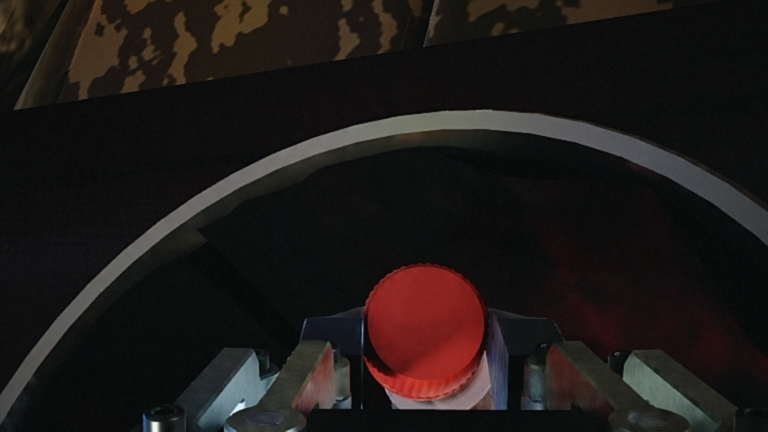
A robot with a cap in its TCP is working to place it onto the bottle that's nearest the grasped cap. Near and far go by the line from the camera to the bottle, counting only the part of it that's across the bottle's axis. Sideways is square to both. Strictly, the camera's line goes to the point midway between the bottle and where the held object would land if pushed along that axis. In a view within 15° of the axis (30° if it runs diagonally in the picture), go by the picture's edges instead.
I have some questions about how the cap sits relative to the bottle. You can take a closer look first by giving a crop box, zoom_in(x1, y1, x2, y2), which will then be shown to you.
zoom_in(300, 202, 530, 432)
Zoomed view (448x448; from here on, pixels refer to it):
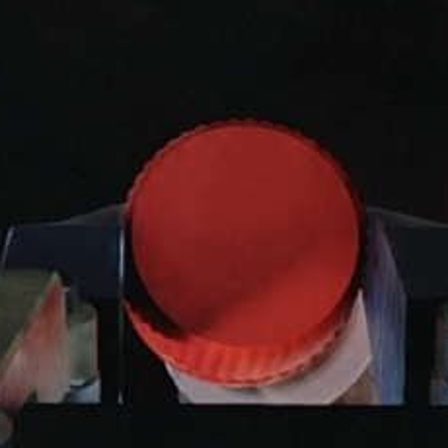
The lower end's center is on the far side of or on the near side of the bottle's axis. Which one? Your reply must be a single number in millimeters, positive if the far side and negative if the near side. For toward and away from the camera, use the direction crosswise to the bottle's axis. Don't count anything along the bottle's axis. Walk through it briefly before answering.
Lower end at x=237, y=268, bottle at x=269, y=306
Gap along the axis ≈ 12.3 mm
Pushed straight on, it lands at x=270, y=307
Its miss has a component of 1.8 px to the near side
Scale that way ≈ 6.41 px/mm
Offset = 1.8 / 6.41 = 0.3 mm
Final answer: -0.3
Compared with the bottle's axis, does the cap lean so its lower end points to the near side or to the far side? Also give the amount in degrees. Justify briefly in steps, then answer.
Lower end at x=237, y=268
10 mm back along its center line: x=241, y=249
If it were straight, that would be at x=208, y=234
The difference has a component of 27.9 px to the near side
At about 6.7 px/mm, that's 27.9 / 6.7 = 4.2 mm
Its top leans asin(4.2 / 10) = 25° that way, so its lower end points to the far side
Final answer: far side, 25°
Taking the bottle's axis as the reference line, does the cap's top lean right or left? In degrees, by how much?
right, 11°
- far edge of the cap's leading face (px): x=170, y=173
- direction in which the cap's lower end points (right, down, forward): [-0.02, 0.36, 0.93]
